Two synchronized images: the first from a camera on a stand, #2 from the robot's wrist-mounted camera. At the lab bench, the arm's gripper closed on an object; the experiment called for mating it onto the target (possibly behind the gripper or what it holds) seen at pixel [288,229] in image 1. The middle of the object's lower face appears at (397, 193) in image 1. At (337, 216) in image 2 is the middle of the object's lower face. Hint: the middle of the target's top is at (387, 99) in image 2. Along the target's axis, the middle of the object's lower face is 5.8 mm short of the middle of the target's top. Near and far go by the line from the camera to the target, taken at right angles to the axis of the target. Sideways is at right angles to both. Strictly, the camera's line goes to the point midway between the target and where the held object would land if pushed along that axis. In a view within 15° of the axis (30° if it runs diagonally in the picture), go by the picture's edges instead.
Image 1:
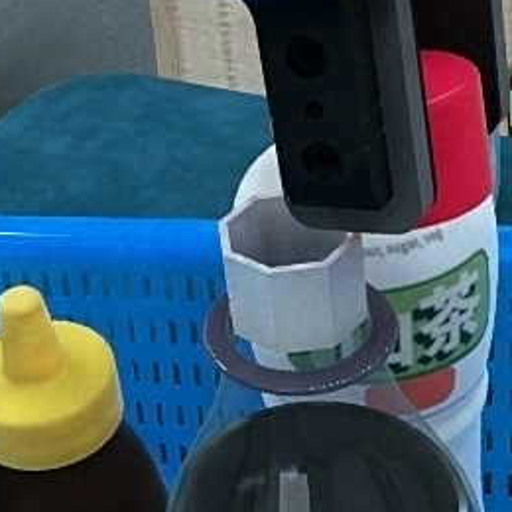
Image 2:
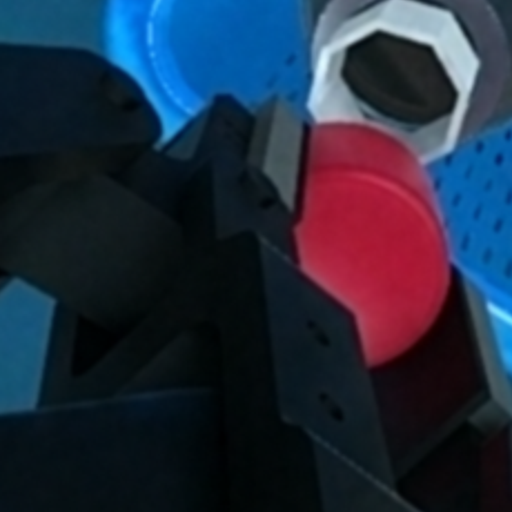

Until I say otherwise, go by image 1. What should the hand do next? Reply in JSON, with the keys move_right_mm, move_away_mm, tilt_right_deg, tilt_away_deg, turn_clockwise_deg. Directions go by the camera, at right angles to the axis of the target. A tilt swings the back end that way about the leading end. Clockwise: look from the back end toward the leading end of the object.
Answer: {"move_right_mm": -18.3, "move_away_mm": -0.1, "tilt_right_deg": 5, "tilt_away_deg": -11, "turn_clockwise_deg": 0}
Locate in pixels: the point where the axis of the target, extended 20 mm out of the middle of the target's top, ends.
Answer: (277, 130)
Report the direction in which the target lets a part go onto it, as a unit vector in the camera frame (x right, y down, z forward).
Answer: [0.20, 0.83, 0.52]
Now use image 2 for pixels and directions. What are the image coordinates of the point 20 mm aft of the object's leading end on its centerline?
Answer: (339, 274)
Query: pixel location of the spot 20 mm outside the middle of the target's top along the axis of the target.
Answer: (364, 141)
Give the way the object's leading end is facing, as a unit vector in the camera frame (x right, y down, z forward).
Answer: [-0.05, -0.23, 0.97]
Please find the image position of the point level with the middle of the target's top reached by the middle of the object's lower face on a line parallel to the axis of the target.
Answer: (345, 202)
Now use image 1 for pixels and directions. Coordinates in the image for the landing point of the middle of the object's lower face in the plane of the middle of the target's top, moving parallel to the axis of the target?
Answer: (398, 221)
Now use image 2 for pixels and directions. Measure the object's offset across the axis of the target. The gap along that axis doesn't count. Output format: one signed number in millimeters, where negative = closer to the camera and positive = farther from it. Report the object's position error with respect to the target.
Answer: 18.2
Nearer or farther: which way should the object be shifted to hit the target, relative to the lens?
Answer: Nearer
